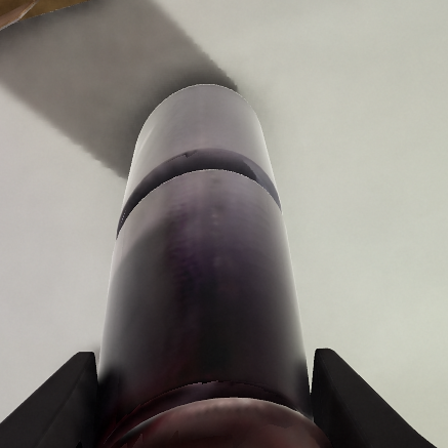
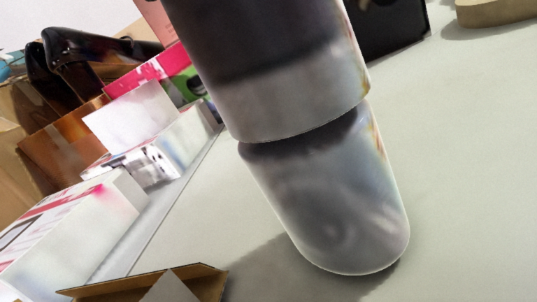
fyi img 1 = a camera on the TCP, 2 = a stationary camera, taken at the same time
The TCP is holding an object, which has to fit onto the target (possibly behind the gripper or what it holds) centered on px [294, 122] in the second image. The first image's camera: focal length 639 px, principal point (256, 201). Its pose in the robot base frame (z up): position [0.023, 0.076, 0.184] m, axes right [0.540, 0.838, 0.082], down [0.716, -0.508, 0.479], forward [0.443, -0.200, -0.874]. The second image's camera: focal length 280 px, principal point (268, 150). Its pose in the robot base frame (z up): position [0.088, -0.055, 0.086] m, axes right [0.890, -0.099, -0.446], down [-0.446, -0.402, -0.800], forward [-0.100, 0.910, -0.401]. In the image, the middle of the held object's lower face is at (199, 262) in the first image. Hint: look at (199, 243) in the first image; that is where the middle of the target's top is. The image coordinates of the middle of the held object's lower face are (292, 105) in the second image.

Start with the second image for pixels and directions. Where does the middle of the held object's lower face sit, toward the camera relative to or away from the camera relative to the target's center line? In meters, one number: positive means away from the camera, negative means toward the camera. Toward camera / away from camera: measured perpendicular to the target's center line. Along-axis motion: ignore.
-0.0010

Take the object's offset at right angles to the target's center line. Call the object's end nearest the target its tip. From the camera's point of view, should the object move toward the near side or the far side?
Toward the far side.

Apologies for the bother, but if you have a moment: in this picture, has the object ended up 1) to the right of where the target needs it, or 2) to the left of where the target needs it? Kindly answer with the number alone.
1

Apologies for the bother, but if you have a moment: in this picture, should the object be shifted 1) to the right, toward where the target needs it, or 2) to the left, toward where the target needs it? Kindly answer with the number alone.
2

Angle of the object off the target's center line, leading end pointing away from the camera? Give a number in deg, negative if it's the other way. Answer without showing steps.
0.1
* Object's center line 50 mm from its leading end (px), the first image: (202, 434)
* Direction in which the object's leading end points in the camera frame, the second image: [0.43, 0.80, 0.41]
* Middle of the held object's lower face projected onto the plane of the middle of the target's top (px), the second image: (299, 120)
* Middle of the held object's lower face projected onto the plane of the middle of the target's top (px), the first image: (199, 249)

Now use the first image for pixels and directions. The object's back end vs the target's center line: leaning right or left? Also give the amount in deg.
Right, 0.3°
